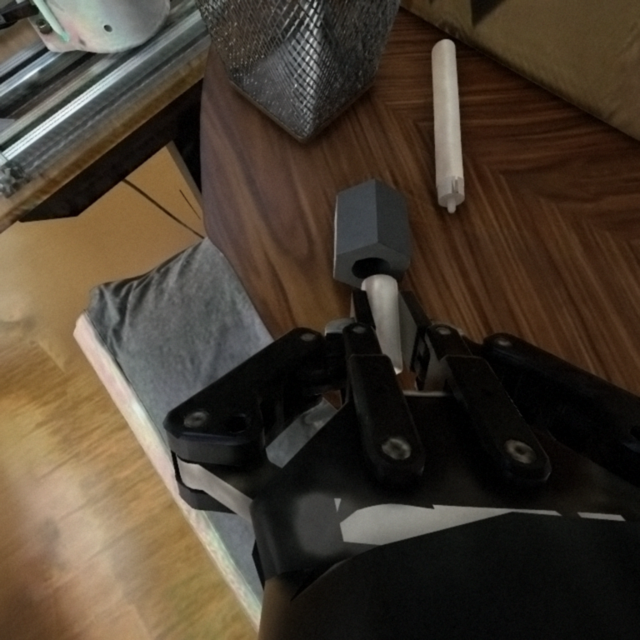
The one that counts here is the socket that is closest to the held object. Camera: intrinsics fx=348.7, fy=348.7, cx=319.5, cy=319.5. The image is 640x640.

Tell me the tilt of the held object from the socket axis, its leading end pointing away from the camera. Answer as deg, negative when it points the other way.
-4.0
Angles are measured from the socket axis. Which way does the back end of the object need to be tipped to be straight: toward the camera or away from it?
The back end needs to be tipped toward the camera.
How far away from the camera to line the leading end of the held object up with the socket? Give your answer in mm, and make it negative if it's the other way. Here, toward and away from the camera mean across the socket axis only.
-8.5
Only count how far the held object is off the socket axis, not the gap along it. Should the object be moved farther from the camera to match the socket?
No
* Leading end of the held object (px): (378, 282)
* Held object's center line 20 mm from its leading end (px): (380, 318)
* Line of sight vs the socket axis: 54.7°
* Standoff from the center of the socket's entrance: 2.2 mm
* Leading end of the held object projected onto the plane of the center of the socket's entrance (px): (378, 278)
